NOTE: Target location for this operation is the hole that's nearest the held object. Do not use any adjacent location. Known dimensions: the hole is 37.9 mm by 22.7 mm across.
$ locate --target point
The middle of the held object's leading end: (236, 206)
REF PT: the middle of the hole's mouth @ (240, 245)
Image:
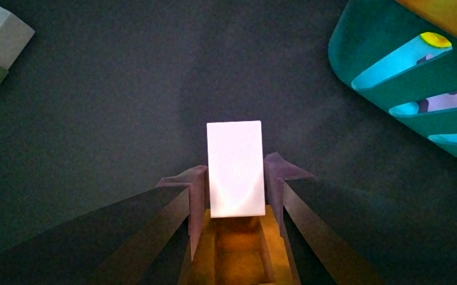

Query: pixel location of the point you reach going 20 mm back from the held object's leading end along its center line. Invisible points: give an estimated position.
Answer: (234, 163)
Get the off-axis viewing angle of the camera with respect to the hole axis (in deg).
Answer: 47
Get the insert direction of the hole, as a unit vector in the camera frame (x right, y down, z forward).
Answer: [0.05, 0.94, 0.34]
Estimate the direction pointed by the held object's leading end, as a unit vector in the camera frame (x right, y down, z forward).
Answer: [0.04, 1.00, -0.03]
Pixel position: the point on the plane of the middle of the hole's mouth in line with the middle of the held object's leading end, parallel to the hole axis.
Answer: (237, 227)
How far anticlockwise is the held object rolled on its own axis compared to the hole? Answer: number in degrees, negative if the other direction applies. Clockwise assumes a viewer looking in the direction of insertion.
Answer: -1
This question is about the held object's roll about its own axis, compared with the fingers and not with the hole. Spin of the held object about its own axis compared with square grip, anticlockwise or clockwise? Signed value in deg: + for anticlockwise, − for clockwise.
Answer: +4
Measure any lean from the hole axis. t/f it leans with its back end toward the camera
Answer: false
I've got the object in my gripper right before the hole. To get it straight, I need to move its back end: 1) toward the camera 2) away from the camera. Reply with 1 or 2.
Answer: 1
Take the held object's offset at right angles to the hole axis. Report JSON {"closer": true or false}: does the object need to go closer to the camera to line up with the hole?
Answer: {"closer": true}
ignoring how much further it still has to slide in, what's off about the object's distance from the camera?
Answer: it's too far
